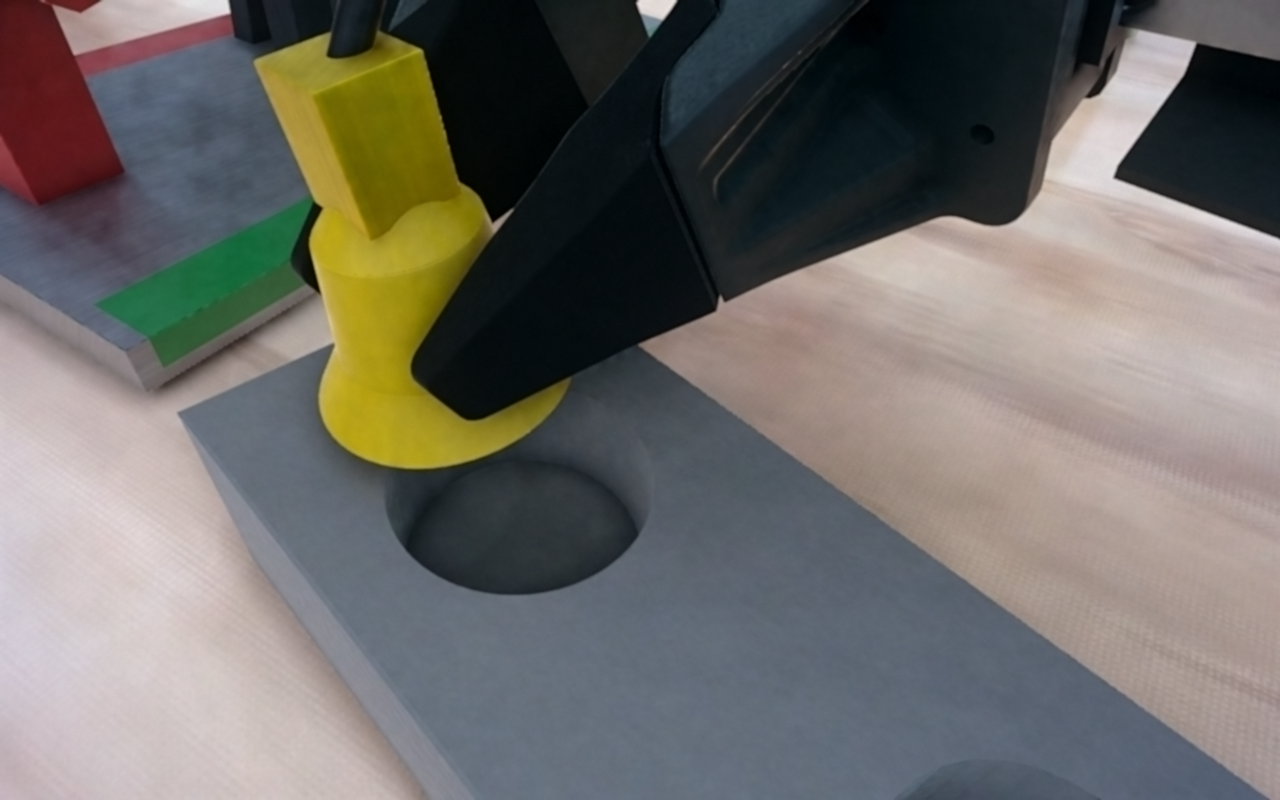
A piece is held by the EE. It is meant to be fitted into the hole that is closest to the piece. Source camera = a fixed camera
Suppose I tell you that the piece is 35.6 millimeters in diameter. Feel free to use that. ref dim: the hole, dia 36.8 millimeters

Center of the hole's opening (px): [522, 476]
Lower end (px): [449, 367]
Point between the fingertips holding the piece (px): [383, 343]
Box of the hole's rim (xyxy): [384, 383, 654, 595]
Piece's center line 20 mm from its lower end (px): [407, 250]
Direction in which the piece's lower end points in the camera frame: [0.06, 0.67, 0.74]
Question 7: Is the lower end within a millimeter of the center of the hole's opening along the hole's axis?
No
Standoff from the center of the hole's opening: 8.9 mm
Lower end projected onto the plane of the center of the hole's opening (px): [454, 410]
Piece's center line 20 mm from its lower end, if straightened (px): [434, 246]
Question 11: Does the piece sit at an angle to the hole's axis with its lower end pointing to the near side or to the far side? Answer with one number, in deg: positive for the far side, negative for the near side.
1
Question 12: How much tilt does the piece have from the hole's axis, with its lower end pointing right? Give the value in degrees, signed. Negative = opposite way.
9
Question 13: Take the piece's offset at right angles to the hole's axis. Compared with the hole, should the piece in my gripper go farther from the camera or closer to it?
It should go closer to the camera.
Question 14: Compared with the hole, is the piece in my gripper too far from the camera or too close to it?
It's too far from the camera.
